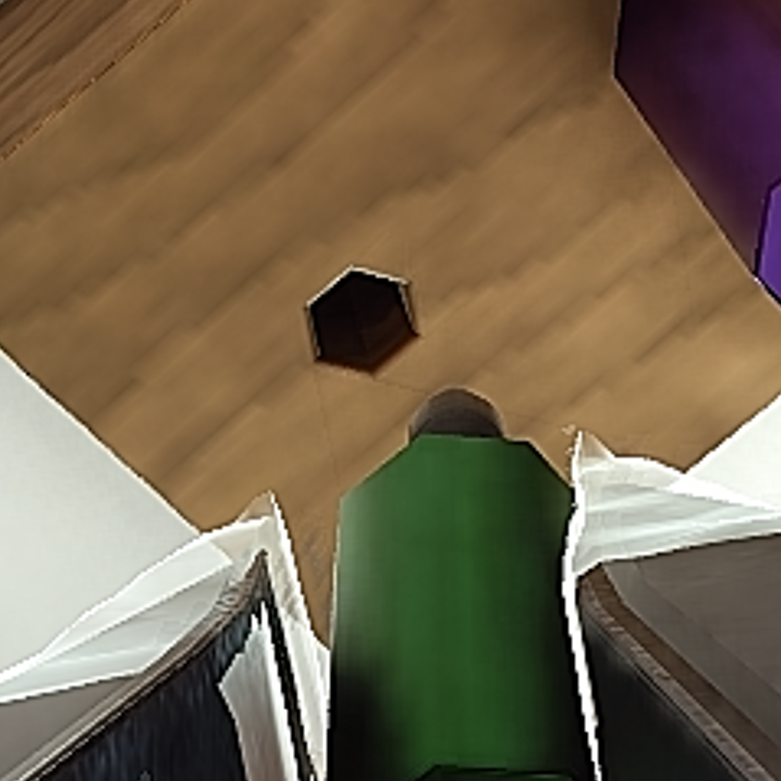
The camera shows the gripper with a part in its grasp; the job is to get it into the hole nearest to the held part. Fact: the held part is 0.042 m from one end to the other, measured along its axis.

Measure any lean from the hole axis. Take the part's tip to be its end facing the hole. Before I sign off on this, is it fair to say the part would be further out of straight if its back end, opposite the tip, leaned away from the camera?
No
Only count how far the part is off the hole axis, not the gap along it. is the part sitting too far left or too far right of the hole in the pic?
too far right
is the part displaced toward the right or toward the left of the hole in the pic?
toward the right
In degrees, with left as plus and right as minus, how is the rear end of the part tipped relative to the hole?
+6°
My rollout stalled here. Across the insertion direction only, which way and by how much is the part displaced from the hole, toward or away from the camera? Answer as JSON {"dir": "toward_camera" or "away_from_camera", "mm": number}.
{"dir": "toward_camera", "mm": 6.2}
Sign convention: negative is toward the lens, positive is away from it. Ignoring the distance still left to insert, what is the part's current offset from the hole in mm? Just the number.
-6.2
